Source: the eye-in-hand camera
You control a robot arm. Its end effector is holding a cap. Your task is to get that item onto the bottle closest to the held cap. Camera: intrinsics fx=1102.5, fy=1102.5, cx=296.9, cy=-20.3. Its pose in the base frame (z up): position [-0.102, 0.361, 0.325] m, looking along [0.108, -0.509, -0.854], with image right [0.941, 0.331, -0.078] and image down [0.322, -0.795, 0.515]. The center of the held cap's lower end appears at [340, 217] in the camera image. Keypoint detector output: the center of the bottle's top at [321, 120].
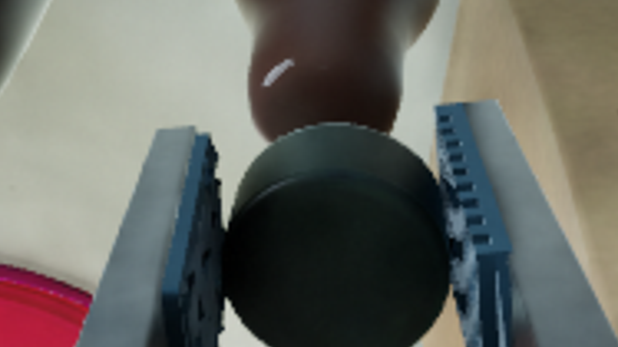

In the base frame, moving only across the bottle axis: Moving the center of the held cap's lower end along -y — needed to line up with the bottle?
Yes

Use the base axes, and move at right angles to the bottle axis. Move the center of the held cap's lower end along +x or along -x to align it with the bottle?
-x

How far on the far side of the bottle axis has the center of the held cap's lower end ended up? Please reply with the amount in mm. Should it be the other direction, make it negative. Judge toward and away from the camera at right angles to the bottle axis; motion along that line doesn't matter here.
-2

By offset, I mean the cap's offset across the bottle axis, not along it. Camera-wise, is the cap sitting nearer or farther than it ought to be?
nearer

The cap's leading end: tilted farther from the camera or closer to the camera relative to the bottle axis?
Farther

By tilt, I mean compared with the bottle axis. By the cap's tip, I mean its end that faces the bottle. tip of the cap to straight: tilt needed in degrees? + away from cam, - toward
-11°

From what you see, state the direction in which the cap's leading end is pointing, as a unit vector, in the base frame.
[0.08, -0.18, -0.98]

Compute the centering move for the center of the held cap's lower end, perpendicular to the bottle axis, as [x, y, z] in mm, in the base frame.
[-3.3, -3.1, 0.0]
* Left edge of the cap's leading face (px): [234, 206]
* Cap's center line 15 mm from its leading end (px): [334, 276]
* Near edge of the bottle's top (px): [325, 68]
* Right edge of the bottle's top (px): [385, 125]
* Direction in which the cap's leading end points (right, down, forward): [0.09, -0.33, 0.94]
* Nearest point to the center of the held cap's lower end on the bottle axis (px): [312, 224]
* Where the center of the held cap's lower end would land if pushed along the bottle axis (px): [346, 112]
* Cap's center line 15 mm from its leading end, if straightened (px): [335, 294]
